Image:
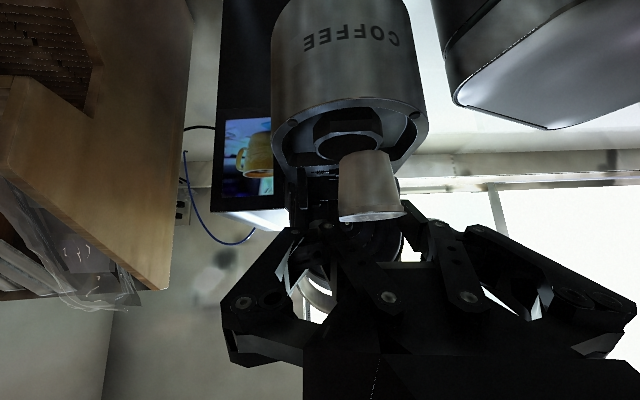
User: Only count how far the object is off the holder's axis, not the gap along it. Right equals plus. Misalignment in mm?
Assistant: 11.7 mm

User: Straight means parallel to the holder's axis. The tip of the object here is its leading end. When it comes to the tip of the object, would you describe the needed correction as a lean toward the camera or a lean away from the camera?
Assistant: Away

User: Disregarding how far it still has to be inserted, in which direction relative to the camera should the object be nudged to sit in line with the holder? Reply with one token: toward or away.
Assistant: away

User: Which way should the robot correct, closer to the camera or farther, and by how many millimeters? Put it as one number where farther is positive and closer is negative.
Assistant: +3.4 mm
